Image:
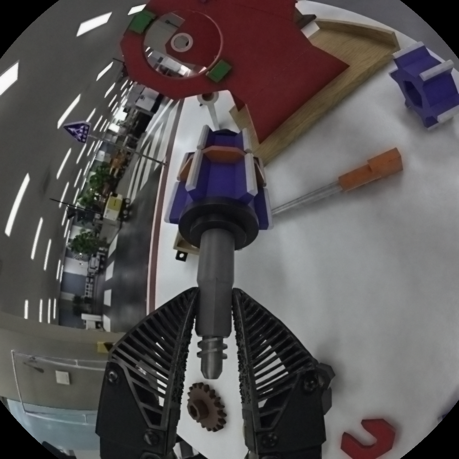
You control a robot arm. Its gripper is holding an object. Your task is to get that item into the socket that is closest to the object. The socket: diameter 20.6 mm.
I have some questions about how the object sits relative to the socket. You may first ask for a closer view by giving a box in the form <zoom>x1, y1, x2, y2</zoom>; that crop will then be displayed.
<zoom>160, 60, 270, 170</zoom>
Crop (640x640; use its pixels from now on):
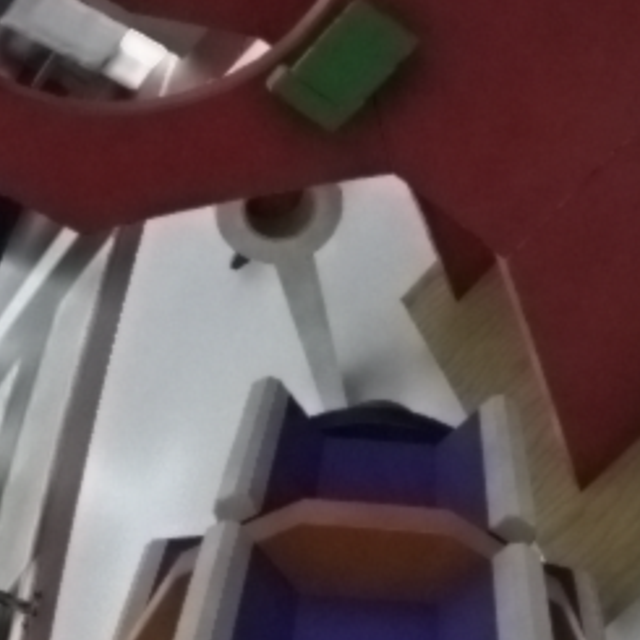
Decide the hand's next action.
Tilt the object's rear end 11° right and 7° away from the camera, pivoting on its leading end. Shift the object 0.7 mm away from the camera. Then slide it straight in.
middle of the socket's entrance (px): (279, 208)
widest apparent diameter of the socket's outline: 69 px
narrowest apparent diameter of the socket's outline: 60 px
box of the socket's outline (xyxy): [245, 177, 313, 238]
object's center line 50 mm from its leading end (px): (369, 575)
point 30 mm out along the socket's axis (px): (292, 236)
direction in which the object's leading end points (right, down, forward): [0.02, -0.80, 0.60]
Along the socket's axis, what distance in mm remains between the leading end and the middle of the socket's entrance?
Hard to tell from this far: probably 151 to 189 mm. A closer look would help.
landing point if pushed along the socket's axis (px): (277, 206)
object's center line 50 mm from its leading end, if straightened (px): (441, 585)
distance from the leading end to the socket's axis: 0.7 mm
